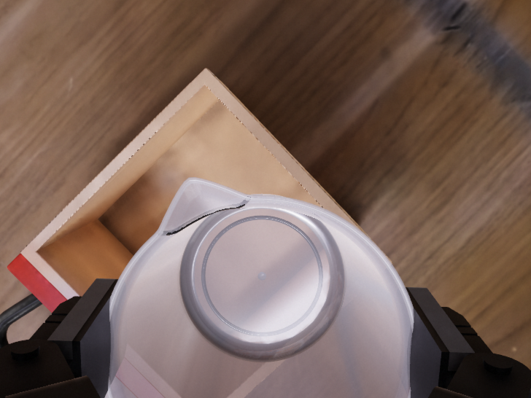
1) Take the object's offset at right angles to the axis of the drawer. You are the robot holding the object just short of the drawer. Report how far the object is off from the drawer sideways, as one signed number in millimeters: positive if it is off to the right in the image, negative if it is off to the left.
+25 mm
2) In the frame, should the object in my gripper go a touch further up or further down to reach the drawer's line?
up
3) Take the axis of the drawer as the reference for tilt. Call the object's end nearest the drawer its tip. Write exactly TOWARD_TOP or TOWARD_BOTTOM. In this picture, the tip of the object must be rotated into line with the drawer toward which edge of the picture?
TOWARD_TOP
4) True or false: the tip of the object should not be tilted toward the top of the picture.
False
